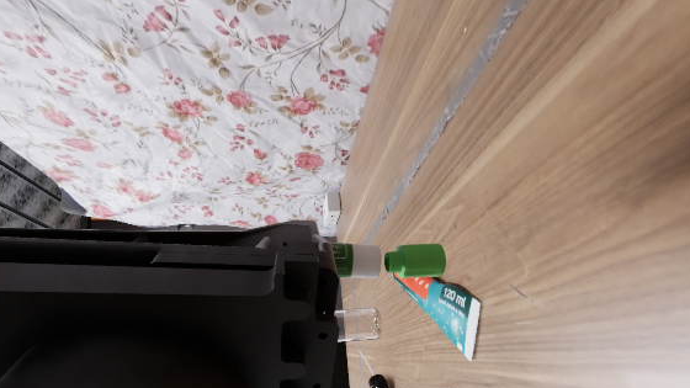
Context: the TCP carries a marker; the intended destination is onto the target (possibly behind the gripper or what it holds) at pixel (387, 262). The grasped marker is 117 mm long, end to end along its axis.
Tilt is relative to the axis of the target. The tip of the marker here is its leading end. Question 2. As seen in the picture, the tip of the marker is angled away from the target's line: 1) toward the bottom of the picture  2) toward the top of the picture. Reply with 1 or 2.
1
